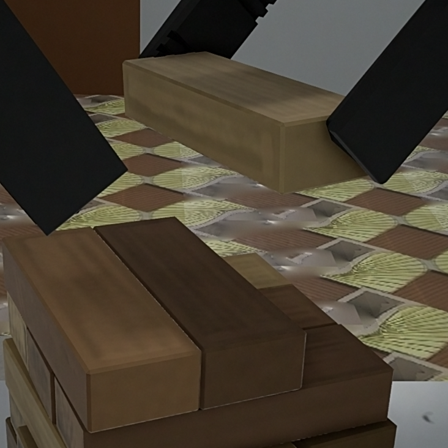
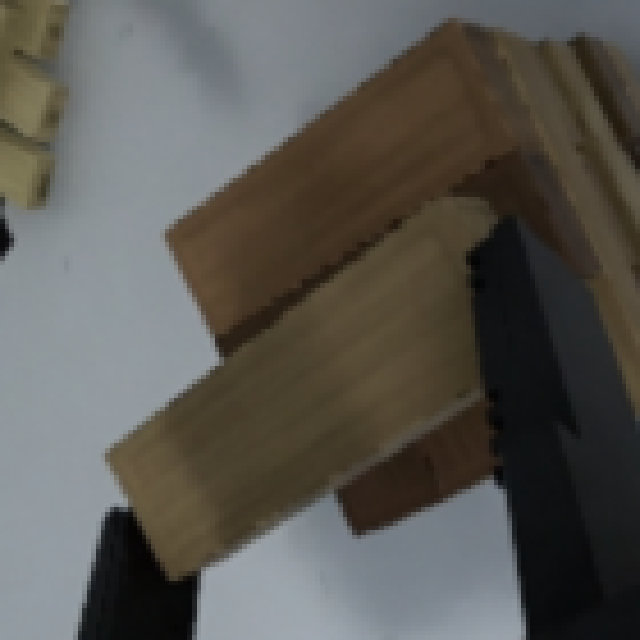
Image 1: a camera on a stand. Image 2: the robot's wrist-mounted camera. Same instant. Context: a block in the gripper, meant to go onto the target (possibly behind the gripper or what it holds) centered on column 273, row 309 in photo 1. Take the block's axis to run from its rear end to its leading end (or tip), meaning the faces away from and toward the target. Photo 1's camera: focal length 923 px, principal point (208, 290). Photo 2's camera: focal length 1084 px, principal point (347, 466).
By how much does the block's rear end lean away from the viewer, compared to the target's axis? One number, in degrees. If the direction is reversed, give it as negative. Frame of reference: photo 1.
0.0

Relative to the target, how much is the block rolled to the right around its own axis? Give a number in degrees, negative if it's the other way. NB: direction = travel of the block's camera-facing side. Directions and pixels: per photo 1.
5.8

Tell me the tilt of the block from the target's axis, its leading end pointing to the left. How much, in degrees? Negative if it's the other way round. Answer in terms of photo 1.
-2.8

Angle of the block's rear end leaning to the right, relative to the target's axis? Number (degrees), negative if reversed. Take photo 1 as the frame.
-2.8

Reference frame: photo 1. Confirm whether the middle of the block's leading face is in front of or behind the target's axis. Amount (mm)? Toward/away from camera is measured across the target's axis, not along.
3 mm in front

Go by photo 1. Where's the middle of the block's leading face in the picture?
(237, 143)

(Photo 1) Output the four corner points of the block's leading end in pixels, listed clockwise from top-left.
(124, 116), (206, 104), (379, 176), (280, 196)

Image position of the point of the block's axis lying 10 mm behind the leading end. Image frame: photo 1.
(237, 96)

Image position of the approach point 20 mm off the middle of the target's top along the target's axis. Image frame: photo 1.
(278, 229)

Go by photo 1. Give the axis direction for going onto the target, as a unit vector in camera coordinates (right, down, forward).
[-0.03, 0.90, 0.42]

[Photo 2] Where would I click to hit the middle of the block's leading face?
(339, 397)

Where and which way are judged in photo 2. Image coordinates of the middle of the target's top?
(468, 417)

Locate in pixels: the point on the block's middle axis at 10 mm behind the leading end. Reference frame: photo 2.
(302, 406)

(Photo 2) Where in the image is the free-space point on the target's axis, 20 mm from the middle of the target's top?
(418, 440)

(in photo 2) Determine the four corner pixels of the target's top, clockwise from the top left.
(390, 384), (493, 330), (552, 452), (445, 499)

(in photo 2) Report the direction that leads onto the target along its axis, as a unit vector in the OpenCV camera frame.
[0.49, -0.22, 0.84]

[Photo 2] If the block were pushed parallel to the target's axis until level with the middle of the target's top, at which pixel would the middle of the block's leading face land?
(454, 359)

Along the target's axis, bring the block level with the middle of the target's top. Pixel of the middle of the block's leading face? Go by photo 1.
(229, 312)
